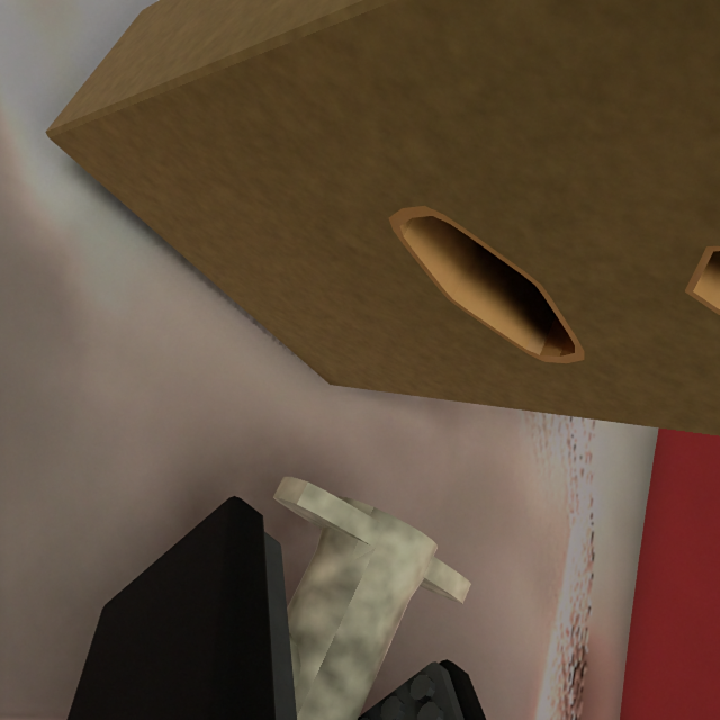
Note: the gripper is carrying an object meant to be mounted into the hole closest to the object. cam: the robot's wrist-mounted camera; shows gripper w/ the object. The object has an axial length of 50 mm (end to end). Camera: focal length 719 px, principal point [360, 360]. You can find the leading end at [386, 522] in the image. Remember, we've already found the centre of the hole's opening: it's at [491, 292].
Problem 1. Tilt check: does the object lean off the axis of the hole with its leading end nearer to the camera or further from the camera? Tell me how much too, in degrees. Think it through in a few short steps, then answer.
If it were straight, the object would be seen about 80° from end-on
It's seen about 82° from end-on
Its back end leans 82 - 80 = 2° further from the camera, so its leading end points nearer to the camera
Final answer: Nearer, 2°

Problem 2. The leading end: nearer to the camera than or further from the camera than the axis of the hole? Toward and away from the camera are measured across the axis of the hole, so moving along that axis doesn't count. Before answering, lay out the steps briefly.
Leading end at [386, 522], hole at [491, 292]
Gap along the axis ≈ 35.2 mm
Pushed straight in, it lands at [481, 312]
Its miss has a component of 22.5 px further from the camera
Scale that way ≈ 3.25 px/mm
Offset = 22.5 / 3.25 = 6.9 mm
Final answer: Further

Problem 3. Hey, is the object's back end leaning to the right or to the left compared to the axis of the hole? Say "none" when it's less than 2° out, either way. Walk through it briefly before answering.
Leading end at [386, 522]
20 mm back along its center line: [319, 666]
If it were straight, that would be at [321, 667]
The difference has a component of 1.5 px to the left
At about 7.95 px/mm, that's 1.5 / 7.95 = 0.2 mm
Its back end leans asin(0.2 / 20) = 1° that way, so its leading end points to the right
Final answer: none
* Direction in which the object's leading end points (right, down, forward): [0.44, -0.84, 0.32]
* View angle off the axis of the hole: 61°
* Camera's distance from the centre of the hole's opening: 10.6 cm
